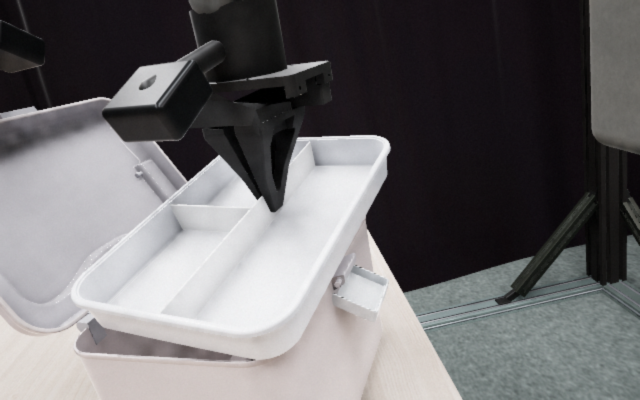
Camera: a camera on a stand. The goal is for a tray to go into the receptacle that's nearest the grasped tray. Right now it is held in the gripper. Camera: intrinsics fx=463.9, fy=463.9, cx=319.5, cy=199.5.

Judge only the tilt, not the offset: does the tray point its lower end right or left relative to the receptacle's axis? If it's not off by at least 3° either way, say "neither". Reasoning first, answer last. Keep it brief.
Lower end at (259, 235)
20 mm back along its center line: (252, 213)
If it were straight, that would be at (253, 210)
The difference has a component of 1.9 px left
At about 1.41 px/mm, that's 1.9 / 1.41 = 1.3 mm
Its top leans asin(1.3 / 20) = 4° that way, so its lower end points right
So: Right
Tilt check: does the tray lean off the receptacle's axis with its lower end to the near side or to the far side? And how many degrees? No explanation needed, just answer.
11° to the far side
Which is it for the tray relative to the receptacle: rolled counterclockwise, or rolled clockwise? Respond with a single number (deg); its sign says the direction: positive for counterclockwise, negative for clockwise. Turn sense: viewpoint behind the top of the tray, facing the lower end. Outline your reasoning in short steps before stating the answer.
Across its lower end, its midline runs from (182, 230) to (352, 242)
Matched to the receptacle, that would run from (176, 236) to (356, 234)
So it's rolled about 6° clockwise
So: -6
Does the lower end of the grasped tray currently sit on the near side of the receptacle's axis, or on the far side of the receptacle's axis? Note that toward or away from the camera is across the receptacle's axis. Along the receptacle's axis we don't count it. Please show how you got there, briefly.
Lower end at (259, 235), receptacle at (242, 265)
Gap along the axis ≈ 24.6 mm
Pushed straight in, it lands at (267, 265)
Its miss has a component of 7.0 px to the near side
Scale that way ≈ 0.54 px/mm
Offset = 7.0 / 0.54 = 13.0 mm
So: Near side
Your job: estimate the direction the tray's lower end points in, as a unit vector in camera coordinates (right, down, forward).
[0.22, 0.84, 0.49]
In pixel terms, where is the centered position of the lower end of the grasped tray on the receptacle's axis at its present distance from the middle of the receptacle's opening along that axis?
(234, 236)
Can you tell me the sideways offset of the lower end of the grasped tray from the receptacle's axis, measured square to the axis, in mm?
22.6
